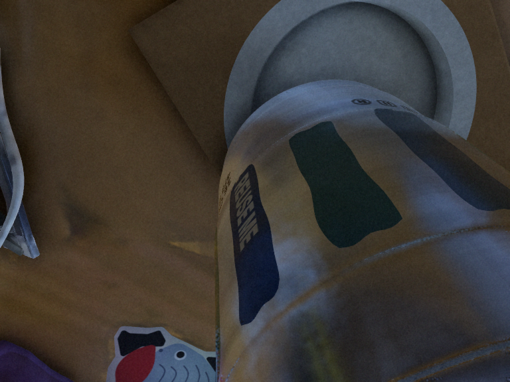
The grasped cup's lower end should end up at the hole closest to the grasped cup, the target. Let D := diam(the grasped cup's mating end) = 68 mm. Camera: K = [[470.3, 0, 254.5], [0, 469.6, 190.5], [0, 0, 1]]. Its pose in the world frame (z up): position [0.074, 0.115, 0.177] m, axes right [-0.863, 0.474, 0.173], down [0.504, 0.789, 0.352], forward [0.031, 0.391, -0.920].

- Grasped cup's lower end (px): (320, 174)
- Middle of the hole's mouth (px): (354, 115)
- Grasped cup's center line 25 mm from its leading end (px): (342, 217)
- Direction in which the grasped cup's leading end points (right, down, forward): [-0.13, -0.53, 0.84]
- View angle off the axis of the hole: 25°
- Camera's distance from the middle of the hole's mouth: 16.3 cm
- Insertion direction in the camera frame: [-0.17, -0.35, 0.92]
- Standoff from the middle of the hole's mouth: 7.2 mm
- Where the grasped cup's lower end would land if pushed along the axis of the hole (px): (314, 167)
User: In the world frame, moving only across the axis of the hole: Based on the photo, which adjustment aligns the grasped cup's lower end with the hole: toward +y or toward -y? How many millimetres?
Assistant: -y, 9.3 mm
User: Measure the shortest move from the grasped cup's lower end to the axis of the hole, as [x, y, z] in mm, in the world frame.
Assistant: [-20.2, -9.3, 0.0]
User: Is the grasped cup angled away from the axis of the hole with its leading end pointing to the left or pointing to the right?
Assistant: Right
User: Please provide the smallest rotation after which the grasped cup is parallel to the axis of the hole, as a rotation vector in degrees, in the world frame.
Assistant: [9, -7, 0]
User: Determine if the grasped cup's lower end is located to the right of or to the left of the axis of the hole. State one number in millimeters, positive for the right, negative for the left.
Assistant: -13.3
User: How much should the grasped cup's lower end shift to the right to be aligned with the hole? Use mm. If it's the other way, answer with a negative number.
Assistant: 13.3
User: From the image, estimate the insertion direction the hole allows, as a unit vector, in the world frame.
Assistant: [0.00, 0.00, -1.00]
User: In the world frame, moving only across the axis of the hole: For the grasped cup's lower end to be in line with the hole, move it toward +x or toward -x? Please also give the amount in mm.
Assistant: -x, 20.2 mm
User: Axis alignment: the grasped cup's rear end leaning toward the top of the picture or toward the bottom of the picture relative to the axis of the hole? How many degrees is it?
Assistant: Down, 11°
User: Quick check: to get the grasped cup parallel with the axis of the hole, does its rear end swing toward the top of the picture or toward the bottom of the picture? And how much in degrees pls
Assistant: Up, 11°
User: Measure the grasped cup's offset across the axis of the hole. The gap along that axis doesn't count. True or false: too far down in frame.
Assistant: True
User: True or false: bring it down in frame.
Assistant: False
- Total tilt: 11°
